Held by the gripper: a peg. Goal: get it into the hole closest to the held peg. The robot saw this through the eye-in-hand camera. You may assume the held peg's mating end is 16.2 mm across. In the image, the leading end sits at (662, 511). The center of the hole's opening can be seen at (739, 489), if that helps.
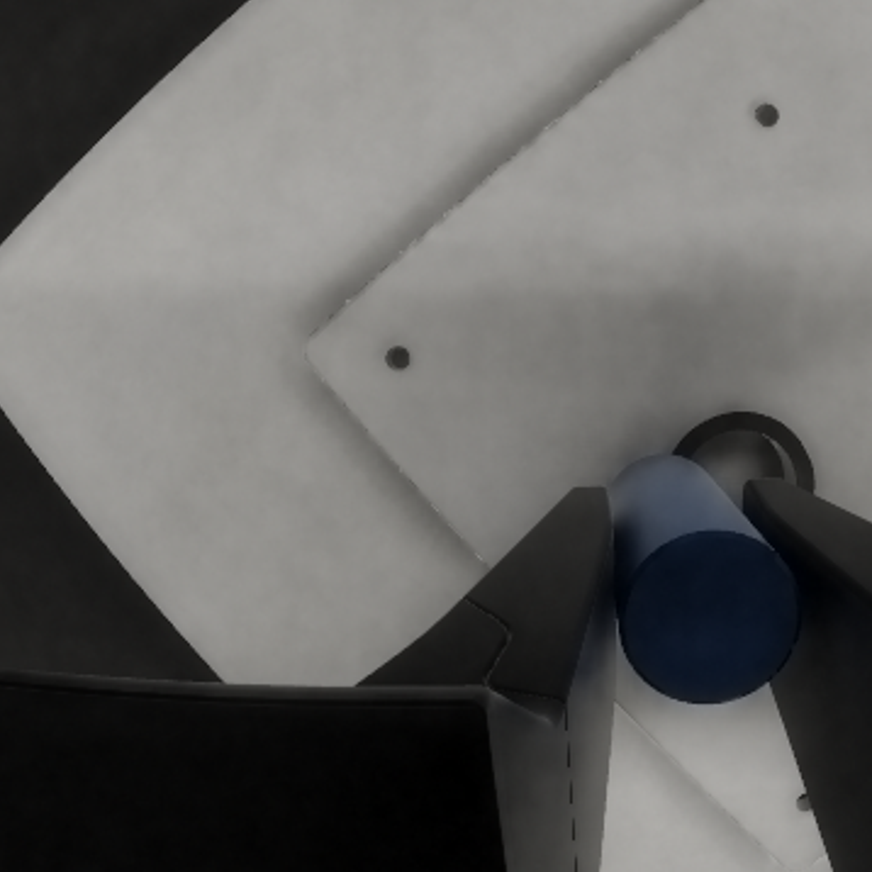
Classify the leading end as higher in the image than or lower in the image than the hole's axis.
Lower
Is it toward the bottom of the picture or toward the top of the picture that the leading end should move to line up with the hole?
Up
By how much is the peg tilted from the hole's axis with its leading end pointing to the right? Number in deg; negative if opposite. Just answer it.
1
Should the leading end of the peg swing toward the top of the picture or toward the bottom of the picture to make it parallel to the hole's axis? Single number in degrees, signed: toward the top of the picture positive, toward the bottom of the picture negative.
0
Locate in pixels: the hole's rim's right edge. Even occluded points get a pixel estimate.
(798, 488)
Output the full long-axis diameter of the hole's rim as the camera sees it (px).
120 px
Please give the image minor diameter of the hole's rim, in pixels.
114 px
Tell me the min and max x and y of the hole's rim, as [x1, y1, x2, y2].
[680, 430, 797, 547]
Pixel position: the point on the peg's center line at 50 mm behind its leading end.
(718, 621)
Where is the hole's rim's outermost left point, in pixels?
(679, 490)
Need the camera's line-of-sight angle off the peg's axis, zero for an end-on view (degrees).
12°
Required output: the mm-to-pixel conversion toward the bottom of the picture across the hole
7.1
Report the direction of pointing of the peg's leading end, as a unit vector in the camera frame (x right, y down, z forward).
[-0.03, -0.03, 1.00]
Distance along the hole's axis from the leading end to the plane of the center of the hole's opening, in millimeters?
Hard to tell when looking along the axis: roughly 0 to 4 mm. A look from the side would settle it.
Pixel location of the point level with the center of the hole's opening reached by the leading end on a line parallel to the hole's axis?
(661, 509)
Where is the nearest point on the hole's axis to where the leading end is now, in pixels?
(741, 491)
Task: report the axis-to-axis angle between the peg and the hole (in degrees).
1°
